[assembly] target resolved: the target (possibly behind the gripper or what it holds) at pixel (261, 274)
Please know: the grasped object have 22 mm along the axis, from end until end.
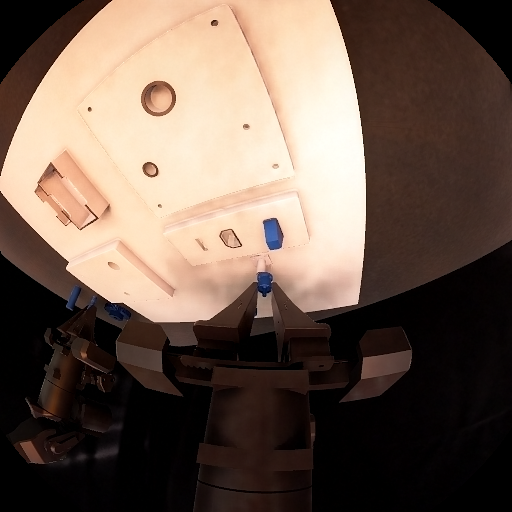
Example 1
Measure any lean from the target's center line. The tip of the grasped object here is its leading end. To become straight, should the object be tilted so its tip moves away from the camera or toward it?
It should be tilted so its tip moves toward the camera.

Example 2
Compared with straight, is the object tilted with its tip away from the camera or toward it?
It's tilted with its tip away from the camera.

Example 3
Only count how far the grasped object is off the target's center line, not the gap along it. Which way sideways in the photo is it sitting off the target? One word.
right

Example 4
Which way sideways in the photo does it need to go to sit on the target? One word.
left

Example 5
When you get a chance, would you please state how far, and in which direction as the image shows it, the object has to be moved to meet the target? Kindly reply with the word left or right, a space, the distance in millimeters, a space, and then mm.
left 3.7 mm
